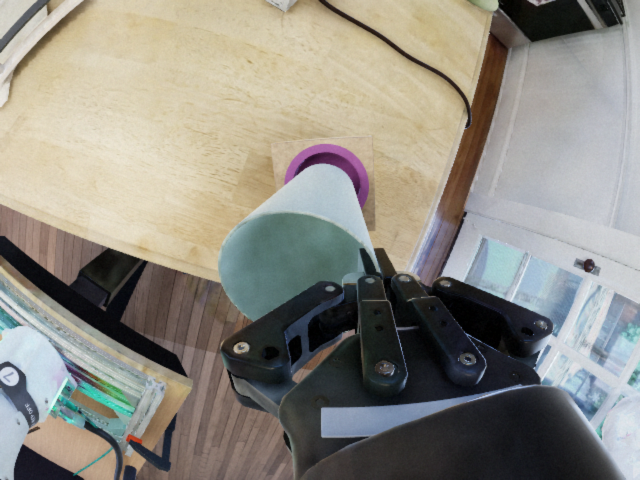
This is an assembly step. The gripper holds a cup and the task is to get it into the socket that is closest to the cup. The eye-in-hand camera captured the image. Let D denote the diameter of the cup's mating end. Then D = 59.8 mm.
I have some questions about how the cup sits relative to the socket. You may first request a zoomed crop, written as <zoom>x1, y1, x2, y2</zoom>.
<zoom>190, 70, 430, 310</zoom>
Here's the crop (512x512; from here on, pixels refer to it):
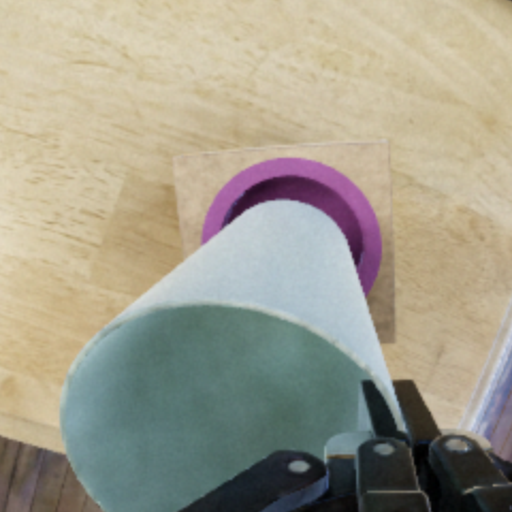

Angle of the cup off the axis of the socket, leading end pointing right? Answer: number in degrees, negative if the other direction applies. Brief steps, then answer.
Leading end at (285, 261)
50 mm back along its center line: (269, 314)
If it were straight, that would be at (270, 293)
The difference has a component of 1.6 px left
At about 2.82 px/mm, that's 1.6 / 2.82 = 0.6 mm
Its tail end leans asin(0.6 / 50) = 1° that way, so its leading end points right
Answer: +1

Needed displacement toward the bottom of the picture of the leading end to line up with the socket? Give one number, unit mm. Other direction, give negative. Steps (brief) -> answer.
Leading end at (285, 261), socket at (290, 248)
Gap along the axis ≈ 10.2 mm
Pushed straight in, it lands at (288, 256)
Its miss has a component of 7.9 px toward the bottom of the picture
Scale that way ≈ 2.2 px/mm
Offset = 7.9 / 2.2 = 3.6 mm
Answer: -3.6

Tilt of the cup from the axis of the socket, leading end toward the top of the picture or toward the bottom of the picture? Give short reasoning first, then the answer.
Leading end at (285, 261)
50 mm back along its center line: (269, 314)
If it were straight, that would be at (270, 293)
The difference has a component of 22.3 px toward the bottom of the picture
At about 2.71 px/mm, that's 22.3 / 2.71 = 8.2 mm
Its tail end leans asin(8.2 / 50) = 9° that way, so its leading end points toward the top of the picture
Answer: up

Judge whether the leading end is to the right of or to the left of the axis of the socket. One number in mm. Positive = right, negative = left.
-1.0
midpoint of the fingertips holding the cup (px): (383, 411)
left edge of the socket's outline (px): (218, 246)
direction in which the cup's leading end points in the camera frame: [0.13, -0.53, 0.84]
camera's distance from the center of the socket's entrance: 27.0 cm
